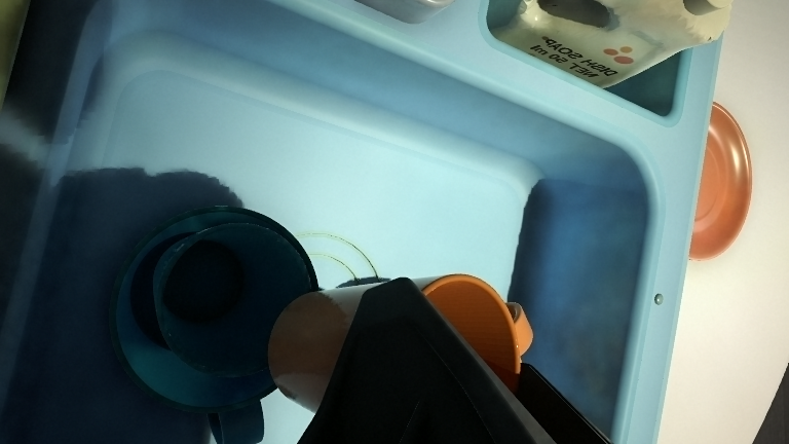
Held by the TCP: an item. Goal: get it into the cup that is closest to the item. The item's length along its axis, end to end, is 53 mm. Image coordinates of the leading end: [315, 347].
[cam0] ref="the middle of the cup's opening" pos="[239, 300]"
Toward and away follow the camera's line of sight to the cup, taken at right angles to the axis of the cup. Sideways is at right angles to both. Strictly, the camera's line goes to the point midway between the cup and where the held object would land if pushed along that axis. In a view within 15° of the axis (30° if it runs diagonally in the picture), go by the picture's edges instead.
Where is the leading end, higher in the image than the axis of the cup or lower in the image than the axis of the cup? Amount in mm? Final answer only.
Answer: 1.3 mm lower

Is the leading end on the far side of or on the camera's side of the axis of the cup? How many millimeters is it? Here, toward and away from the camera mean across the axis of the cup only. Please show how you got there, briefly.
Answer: Leading end at [315, 347], cup at [239, 300]
Gap along the axis ≈ 6.4 mm
Pushed straight in, it lands at [307, 342]
Its miss has a component of 80.1 px away from the camera
Scale that way ≈ 3.47 px/mm
Offset = 80.1 / 3.47 = 23.1 mm
Final answer: 23.1 mm to the far side

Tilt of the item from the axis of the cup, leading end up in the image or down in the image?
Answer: Down

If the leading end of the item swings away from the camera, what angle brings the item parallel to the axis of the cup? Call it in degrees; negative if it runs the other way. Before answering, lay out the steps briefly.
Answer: Leading end at [315, 347]
10 mm back along its center line: [337, 351]
If it were straight, that would be at [329, 355]
The difference has a component of 5.8 px away from the camera
At about 3.49 px/mm, that's 5.8 / 3.49 = 1.7 mm
Its back end leans asin(1.7 / 10) = 10° that way, so its leading end points towards the camera
Final answer: 10
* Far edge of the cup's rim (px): [297, 332]
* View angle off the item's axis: 35 degrees
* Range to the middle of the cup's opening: 16.9 cm
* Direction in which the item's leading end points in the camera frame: [-0.67, 0.05, 0.74]
